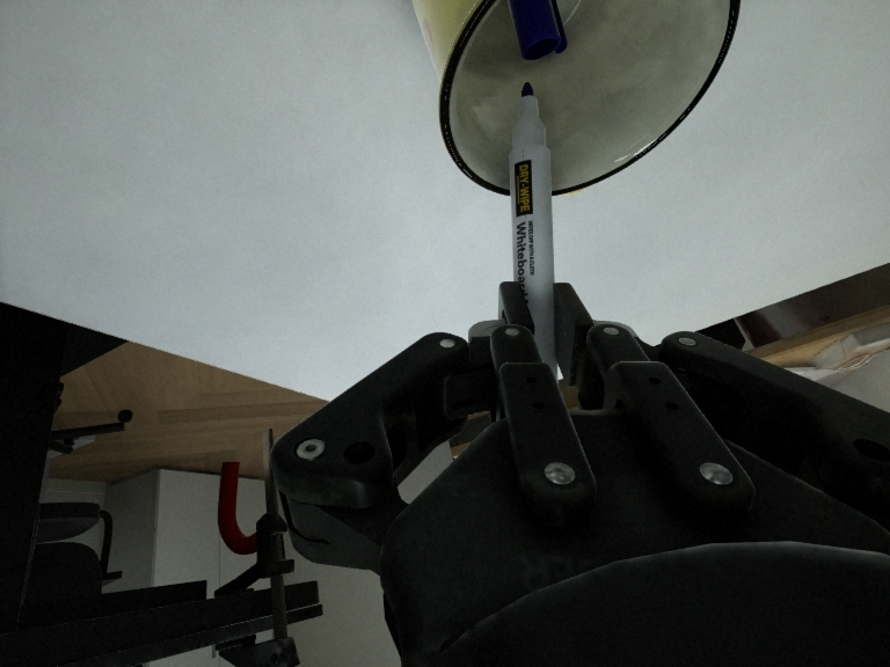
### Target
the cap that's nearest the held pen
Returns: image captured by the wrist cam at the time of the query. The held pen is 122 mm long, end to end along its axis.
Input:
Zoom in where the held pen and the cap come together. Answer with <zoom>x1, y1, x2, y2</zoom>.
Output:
<zoom>440, 30, 590, 180</zoom>
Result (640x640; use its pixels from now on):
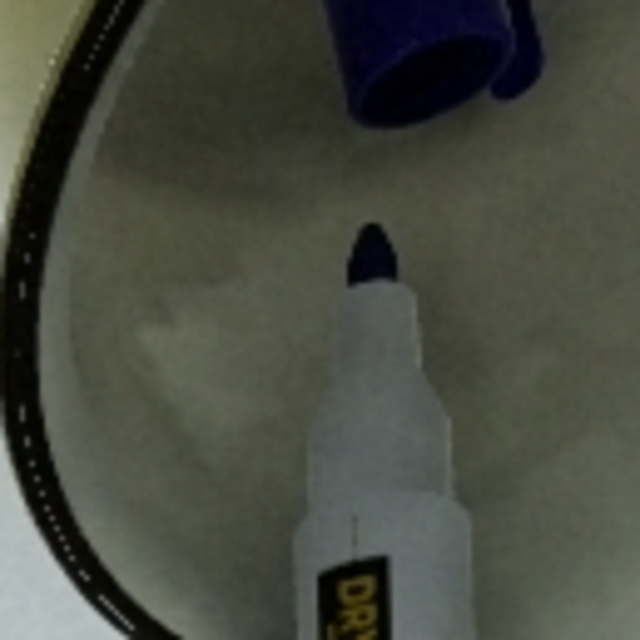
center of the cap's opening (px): (431, 81)
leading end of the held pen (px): (370, 224)
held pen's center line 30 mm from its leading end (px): (382, 548)
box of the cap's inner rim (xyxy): [360, 35, 503, 124]
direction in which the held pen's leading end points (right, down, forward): [-0.02, -1.00, 0.09]
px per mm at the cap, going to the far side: 5.0
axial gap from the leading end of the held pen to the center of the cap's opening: 13.3 mm
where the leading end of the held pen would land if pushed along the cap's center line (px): (332, 75)
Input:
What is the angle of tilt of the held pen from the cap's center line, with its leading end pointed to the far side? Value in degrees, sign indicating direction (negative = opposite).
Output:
12
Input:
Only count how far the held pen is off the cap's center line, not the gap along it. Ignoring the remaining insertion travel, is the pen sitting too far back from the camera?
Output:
No.
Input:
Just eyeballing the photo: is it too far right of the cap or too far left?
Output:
It's too far left.
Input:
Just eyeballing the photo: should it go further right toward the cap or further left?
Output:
It should go further right.
